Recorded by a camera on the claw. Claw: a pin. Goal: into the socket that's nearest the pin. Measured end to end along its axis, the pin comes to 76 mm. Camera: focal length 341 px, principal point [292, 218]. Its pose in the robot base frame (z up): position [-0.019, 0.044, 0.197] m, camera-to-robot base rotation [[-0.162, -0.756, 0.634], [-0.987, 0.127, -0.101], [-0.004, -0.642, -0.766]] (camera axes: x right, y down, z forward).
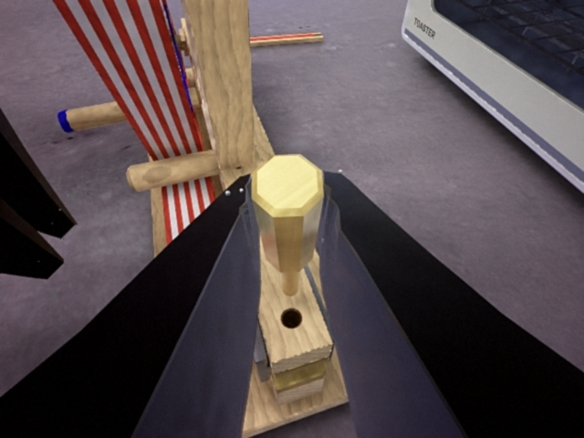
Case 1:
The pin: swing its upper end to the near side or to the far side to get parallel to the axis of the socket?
Far side
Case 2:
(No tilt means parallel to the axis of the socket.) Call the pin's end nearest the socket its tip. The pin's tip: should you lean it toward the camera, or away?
toward
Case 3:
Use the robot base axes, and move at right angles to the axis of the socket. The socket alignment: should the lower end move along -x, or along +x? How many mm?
-x, 8.5 mm
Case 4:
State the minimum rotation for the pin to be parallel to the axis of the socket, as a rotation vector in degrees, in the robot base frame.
[2, 15, 0]
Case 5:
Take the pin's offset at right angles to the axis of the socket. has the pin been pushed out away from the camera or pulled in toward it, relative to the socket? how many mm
pushed out away from the camera, 8.6 mm
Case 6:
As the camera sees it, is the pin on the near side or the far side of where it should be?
the far side
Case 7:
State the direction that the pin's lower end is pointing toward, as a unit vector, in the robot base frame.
[0.27, -0.04, -0.96]
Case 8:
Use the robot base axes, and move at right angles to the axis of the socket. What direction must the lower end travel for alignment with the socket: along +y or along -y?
+y
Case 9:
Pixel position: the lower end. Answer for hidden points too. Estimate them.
[290, 288]
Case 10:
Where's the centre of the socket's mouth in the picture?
[291, 318]
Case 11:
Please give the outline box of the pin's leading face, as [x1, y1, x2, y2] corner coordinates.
[281, 280, 298, 297]
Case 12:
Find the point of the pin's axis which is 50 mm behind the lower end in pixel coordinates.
[288, 239]
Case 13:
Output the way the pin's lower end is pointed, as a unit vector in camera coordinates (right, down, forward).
[0.00, 0.41, 0.91]
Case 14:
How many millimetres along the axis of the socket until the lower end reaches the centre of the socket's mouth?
5.9 mm
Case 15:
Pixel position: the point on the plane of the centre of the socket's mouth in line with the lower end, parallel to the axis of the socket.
[290, 296]
